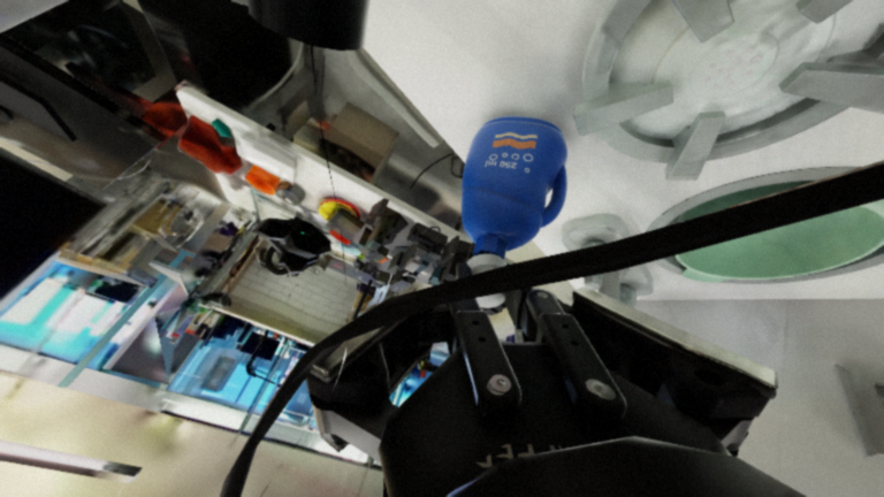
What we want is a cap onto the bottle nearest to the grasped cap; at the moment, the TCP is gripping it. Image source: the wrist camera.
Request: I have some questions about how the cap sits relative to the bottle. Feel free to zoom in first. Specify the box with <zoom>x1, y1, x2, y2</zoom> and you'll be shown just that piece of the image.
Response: <zoom>430, 220, 550, 340</zoom>
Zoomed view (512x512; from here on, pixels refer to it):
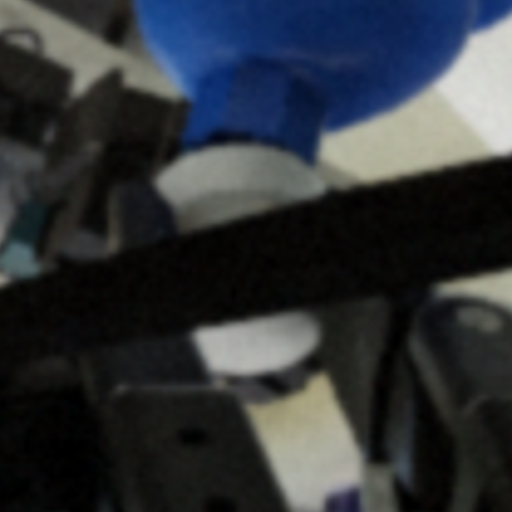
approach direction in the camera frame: [0.29, -0.84, 0.46]

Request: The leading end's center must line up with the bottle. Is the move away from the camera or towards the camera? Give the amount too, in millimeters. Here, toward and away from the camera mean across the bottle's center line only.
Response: 2.3 mm towards
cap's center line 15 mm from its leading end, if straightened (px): x=212, y=292
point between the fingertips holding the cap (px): x=231, y=241
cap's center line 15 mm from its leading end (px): x=244, y=286

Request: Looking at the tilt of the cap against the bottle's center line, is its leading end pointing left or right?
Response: left

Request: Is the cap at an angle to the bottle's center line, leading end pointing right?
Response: no
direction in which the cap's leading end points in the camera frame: [0.03, -0.75, 0.66]
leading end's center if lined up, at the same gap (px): x=240, y=191
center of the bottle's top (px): x=246, y=166
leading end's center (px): x=236, y=198
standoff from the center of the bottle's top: 4.3 mm

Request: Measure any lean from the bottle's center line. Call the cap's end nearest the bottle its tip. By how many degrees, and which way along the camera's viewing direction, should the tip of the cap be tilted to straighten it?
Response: 12.2° toward the camera
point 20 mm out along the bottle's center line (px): x=215, y=291
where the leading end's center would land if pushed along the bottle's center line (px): x=242, y=172
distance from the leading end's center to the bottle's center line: 2.3 mm
